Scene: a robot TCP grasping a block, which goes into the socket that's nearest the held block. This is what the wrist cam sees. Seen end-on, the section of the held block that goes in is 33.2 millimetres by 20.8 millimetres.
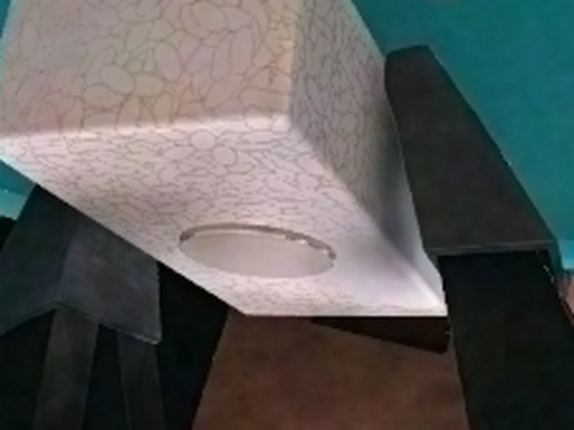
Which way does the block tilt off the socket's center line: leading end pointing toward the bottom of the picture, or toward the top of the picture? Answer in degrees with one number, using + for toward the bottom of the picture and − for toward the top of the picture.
0.2
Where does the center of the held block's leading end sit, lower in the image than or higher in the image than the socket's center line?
Lower
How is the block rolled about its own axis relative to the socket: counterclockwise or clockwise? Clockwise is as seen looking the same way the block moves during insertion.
Counterclockwise
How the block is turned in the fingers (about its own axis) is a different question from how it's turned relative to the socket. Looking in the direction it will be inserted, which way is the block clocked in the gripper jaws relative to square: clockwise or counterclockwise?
Clockwise
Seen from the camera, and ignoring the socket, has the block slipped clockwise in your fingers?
Yes
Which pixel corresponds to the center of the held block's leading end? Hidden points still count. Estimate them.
(349, 252)
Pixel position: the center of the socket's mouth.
(372, 277)
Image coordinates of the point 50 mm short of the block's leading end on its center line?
(212, 114)
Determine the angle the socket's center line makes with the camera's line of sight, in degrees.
22.9°
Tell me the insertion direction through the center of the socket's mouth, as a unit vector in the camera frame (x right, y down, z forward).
[0.33, 0.33, 0.88]
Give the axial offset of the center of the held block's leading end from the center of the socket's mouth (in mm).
23.8 mm
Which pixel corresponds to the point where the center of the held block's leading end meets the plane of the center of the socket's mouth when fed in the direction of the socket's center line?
(389, 291)
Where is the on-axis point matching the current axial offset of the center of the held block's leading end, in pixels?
(330, 236)
